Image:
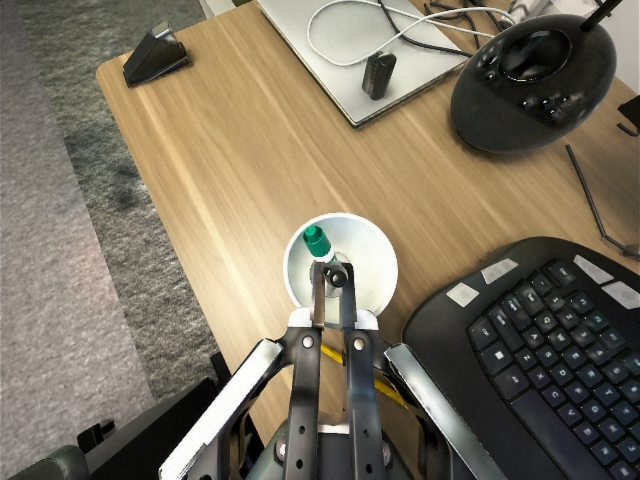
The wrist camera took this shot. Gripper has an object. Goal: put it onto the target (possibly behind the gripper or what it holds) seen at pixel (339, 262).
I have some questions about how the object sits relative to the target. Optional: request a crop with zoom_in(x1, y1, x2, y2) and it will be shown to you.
zoom_in(270, 220, 370, 320)
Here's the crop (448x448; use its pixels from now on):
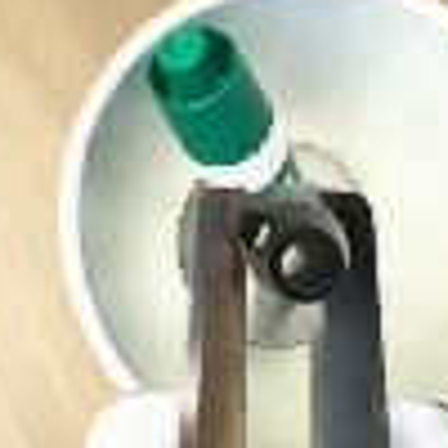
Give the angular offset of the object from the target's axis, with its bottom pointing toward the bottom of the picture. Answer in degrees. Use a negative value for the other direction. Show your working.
Bottom at [279, 226]
50 mm back along its center line: [305, 264]
If it were straight, that would be at [313, 191]
The difference has a component of 72.5 px toward the bottom of the picture
At about 10.93 px/mm, that's 72.5 / 10.93 = 6.6 mm
Its back end leans asin(6.6 / 50) = 8° that way, so its bottom points toward the top of the picture
Final answer: -8
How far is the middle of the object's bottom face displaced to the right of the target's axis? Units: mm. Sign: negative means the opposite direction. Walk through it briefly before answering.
Bottom at [279, 226], target at [309, 190]
Gap along the axis ≈ 23.8 mm
Pushed straight on, it lands at [271, 234]
Its miss has a component of 39.1 px left
Scale that way ≈ 5.69 px/mm
Offset = 39.1 / 5.69 = 6.9 mm
Final answer: -6.9
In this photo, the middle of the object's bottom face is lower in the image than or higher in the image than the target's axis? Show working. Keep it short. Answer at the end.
Bottom at [279, 226], target at [309, 190]
Gap along the axis ≈ 23.8 mm
Pushed straight on, it lands at [271, 234]
Its miss has a component of 44.3 px toward the bottom of the picture
Scale that way ≈ 5.73 px/mm
Offset = 44.3 / 5.73 = 7.7 mm
Final answer: lower
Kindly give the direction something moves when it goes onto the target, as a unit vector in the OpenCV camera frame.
[0.00, 0.22, 0.98]
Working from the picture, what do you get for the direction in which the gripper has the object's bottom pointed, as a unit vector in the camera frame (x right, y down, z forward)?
[0.02, 0.08, 1.00]
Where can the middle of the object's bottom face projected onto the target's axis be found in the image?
[324, 174]
